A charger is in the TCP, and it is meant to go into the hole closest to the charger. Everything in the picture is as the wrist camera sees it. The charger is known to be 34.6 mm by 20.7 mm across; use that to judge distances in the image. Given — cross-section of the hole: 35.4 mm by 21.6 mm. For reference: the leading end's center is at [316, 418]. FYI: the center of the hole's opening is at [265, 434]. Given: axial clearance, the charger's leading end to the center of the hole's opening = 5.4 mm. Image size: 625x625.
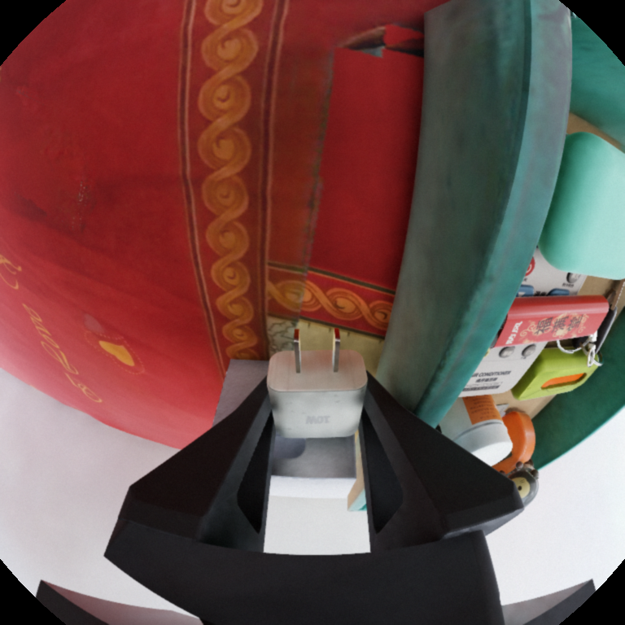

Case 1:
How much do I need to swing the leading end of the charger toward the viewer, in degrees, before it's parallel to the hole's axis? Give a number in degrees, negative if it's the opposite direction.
-9
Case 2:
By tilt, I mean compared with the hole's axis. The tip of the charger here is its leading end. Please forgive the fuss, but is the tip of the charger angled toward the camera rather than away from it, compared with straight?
Yes
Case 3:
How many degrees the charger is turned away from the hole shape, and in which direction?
3° counterclockwise
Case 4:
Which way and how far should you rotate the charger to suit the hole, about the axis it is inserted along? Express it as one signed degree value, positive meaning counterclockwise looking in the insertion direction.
-3°
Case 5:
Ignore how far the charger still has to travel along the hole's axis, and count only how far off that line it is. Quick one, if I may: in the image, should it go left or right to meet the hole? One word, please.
left
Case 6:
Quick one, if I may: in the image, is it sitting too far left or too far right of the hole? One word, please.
right
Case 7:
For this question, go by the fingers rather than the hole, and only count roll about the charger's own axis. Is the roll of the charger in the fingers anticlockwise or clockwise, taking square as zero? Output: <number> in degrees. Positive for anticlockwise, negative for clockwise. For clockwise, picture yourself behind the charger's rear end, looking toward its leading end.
1
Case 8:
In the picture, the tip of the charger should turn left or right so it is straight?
right
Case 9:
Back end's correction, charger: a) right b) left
b
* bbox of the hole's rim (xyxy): [225, 411, 306, 458]
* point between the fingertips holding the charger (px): [316, 383]
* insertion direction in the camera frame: [0.02, 0.75, 0.66]
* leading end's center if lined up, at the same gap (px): [263, 429]
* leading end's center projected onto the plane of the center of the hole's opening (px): [316, 423]
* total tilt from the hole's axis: 9°
